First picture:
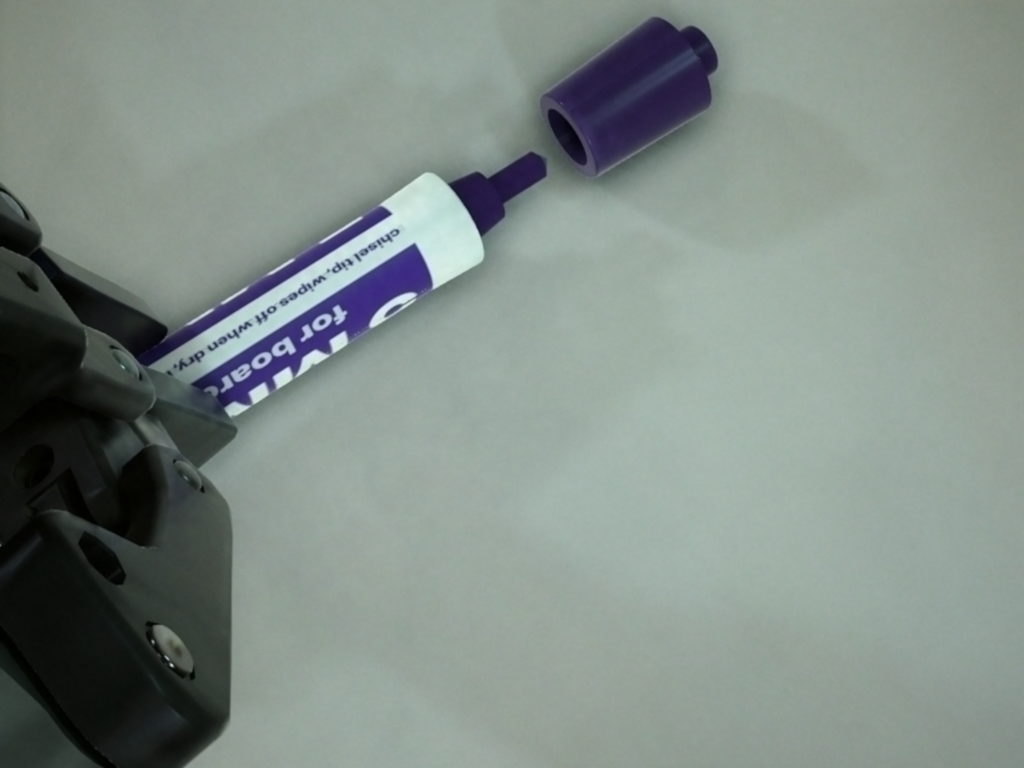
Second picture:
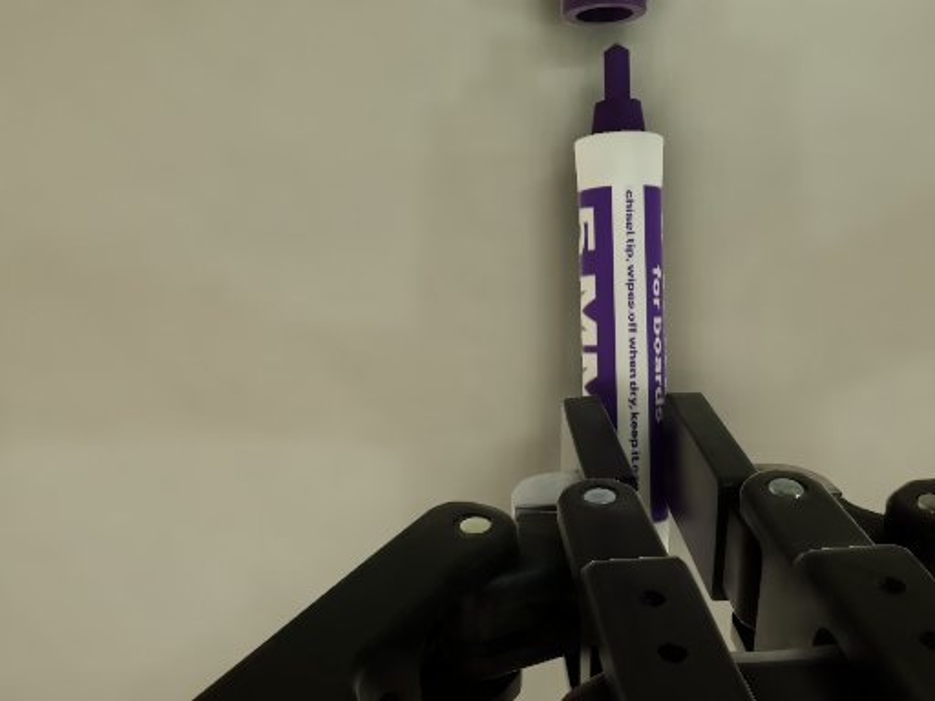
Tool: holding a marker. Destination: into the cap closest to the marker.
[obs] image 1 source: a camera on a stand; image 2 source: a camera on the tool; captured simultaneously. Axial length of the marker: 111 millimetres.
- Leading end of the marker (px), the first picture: (547, 158)
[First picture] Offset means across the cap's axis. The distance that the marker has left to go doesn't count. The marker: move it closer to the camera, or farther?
Farther
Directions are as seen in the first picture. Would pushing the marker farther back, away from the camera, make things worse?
No
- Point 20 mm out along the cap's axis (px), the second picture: (604, 118)
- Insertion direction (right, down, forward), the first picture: [0.81, -0.56, 0.18]
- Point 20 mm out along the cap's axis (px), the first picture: (471, 200)
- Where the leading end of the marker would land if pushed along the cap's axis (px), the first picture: (574, 140)
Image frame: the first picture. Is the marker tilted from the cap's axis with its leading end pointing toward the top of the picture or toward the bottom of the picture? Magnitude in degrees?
Down, 1°
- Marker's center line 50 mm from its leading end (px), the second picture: (622, 298)
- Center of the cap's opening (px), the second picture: (604, 14)
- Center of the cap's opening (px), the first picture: (567, 137)
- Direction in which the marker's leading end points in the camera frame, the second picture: [-0.03, -1.00, -0.02]
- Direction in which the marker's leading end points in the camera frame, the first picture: [0.80, -0.54, 0.25]
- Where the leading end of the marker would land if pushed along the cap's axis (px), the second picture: (616, 11)
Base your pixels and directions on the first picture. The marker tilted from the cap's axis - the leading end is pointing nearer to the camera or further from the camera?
Further
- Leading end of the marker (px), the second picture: (616, 42)
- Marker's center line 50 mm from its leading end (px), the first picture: (296, 316)
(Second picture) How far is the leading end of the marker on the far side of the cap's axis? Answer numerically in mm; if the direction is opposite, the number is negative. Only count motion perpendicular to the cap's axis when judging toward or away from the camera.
-1.5
